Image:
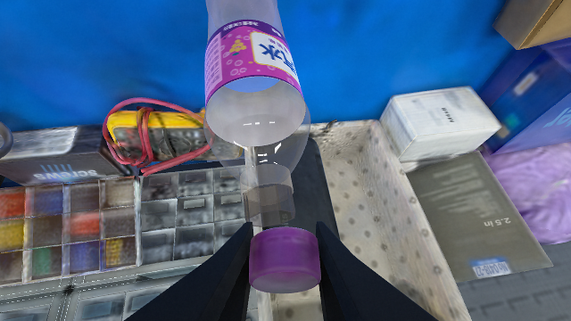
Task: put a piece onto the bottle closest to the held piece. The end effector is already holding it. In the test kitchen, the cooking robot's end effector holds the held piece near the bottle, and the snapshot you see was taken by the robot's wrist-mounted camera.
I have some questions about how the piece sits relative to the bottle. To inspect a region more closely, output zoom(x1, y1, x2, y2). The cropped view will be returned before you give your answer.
zoom(220, 190, 340, 310)
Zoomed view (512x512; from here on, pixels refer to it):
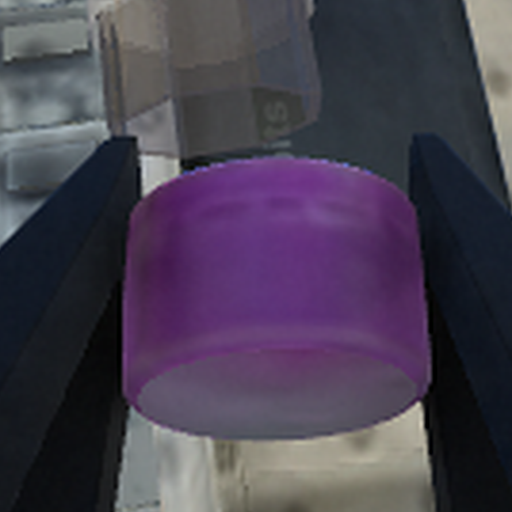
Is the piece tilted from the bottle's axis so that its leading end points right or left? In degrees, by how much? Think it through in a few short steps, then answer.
Leading end at (272, 226)
10 mm back along its center line: (275, 323)
If it were straight, that would be at (288, 328)
The difference has a component of 12.6 px left
At about 10.13 px/mm, that's 12.6 / 10.13 = 1.2 mm
Its rear end leans asin(1.2 / 10) = 7° that way, so its leading end points right
=> right, 7 degrees
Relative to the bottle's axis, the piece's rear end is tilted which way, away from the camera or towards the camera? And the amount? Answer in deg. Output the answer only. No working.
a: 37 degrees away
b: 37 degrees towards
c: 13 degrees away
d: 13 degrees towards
d
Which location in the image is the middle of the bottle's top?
(216, 123)
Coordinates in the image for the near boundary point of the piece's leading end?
(269, 155)
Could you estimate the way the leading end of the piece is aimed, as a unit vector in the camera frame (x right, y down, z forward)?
[-0.03, -0.72, 0.69]
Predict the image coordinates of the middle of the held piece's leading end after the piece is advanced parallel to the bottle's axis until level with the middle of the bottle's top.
(255, 117)
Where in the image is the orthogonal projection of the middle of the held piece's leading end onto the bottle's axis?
(232, 232)
